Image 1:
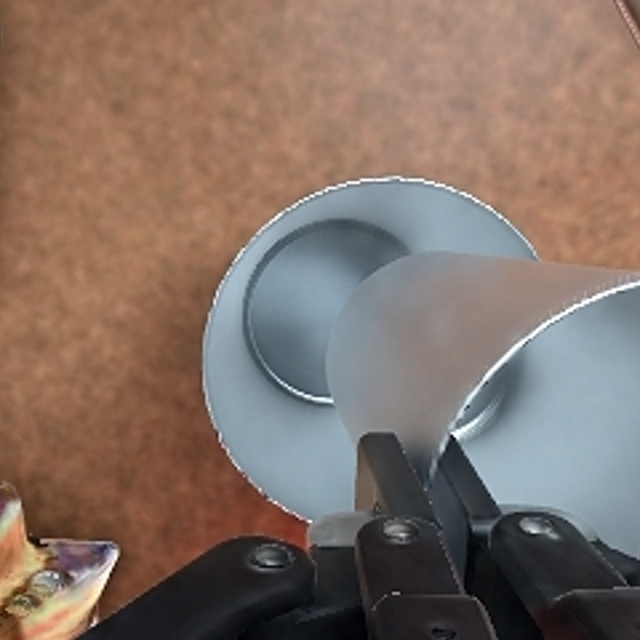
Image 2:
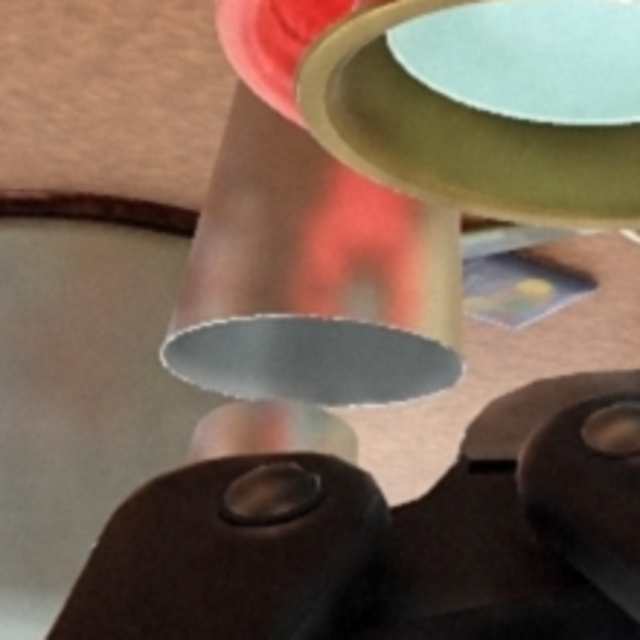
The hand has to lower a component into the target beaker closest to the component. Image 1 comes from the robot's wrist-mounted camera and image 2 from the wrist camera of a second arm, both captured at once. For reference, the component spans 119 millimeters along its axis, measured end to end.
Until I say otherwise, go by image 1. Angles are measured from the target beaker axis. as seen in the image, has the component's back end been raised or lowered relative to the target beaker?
it's been lowered.
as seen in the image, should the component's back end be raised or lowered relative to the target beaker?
it should be raised.
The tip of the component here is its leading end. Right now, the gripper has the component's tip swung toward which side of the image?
Left
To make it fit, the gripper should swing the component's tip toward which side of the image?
Right
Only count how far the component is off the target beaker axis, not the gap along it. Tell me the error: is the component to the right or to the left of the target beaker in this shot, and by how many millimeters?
To the right, 7.2 millimeters
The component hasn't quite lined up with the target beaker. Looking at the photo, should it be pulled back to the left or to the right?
It should be pulled back to the left.
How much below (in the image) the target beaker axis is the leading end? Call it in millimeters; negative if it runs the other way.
-7.3
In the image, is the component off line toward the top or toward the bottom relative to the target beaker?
Toward the top
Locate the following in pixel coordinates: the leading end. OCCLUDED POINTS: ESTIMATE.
(424, 354)
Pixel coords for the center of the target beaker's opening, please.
(383, 364)
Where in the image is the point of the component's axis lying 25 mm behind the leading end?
(455, 376)
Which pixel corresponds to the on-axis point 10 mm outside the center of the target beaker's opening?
(388, 370)
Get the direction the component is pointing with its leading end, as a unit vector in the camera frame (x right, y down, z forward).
[-0.11, -0.30, 0.95]
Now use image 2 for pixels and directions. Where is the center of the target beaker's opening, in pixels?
(316, 364)
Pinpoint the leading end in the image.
(279, 428)
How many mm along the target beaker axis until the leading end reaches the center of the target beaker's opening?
25.6 mm
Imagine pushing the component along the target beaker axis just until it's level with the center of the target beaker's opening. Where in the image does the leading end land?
(288, 362)
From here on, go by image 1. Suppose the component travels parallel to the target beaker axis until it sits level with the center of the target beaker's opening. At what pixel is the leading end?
(407, 340)
